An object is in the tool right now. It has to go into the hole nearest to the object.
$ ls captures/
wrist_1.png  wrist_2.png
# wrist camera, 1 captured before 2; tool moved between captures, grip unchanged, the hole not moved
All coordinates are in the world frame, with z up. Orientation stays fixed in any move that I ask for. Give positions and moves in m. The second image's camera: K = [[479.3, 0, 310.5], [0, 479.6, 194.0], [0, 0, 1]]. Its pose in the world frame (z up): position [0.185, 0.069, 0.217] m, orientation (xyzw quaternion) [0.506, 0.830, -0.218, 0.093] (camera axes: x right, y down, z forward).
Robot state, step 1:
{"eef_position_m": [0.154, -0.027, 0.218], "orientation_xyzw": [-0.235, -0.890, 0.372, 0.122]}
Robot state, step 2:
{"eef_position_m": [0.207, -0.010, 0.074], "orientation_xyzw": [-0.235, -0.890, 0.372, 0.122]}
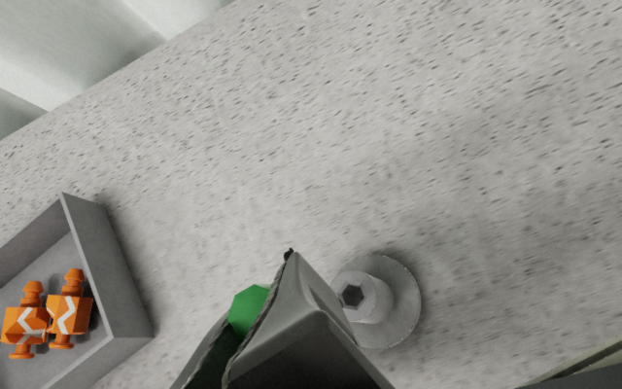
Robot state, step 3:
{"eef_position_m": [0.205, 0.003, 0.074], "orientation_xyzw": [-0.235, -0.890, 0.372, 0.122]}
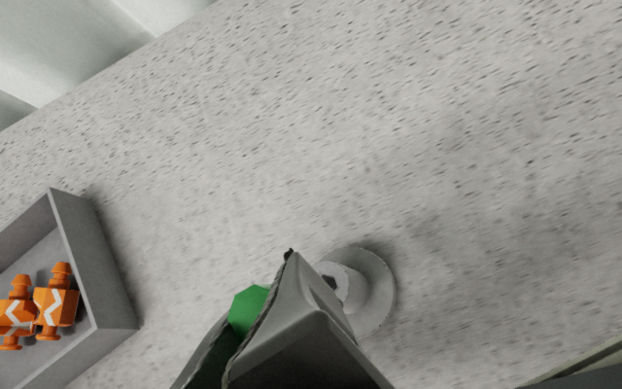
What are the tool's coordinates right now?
[0.205, 0.003, 0.074]

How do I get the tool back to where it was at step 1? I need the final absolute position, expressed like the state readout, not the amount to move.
[0.154, -0.027, 0.218]
